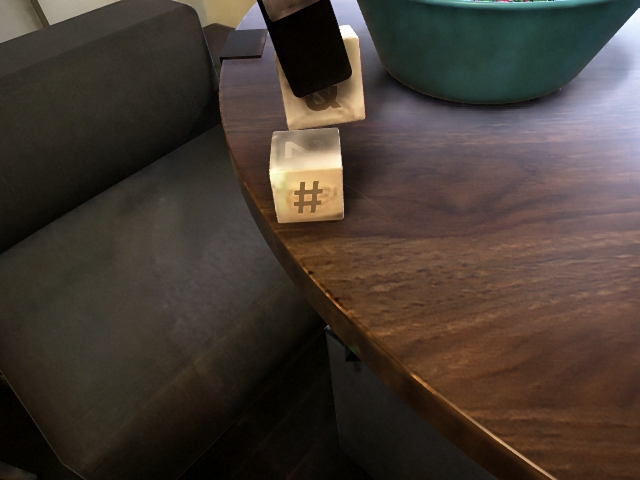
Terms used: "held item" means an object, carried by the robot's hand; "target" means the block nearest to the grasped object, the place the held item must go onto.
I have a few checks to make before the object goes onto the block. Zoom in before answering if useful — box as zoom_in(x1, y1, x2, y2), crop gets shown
zoom_in(210, 70, 410, 270)
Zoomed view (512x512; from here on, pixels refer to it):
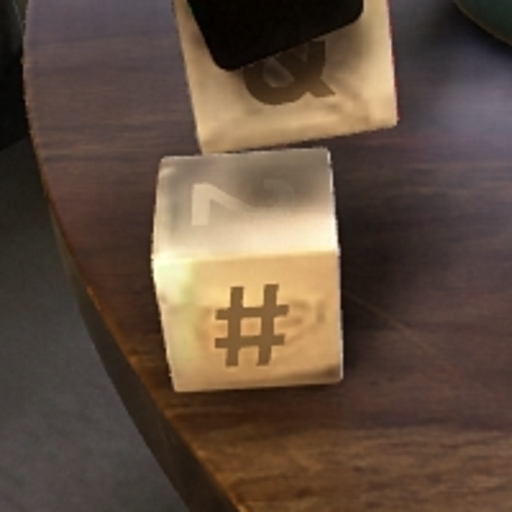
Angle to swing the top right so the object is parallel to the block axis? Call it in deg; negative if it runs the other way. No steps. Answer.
4
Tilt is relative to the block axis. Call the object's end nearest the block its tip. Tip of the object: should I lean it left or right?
Left.
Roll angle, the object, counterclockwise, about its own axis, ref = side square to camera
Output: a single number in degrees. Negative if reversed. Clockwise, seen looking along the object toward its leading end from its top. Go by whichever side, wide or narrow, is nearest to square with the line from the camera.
1
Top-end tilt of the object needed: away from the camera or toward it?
The top end needs tilting 13° toward the camera.
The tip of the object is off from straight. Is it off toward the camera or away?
toward
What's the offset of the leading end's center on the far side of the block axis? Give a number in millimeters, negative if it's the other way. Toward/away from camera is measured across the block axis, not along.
3.2
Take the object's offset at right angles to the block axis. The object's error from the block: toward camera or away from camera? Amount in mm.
Away from camera, 3.2 mm.
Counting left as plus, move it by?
9.1 mm
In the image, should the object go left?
Yes
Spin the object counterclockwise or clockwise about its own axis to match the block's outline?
clockwise
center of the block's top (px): (243, 199)
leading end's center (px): (293, 113)
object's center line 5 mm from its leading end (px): (289, 81)
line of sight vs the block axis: 55°
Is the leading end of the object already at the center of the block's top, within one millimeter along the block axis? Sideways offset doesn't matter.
no
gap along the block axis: 13.1 mm
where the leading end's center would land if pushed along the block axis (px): (297, 183)
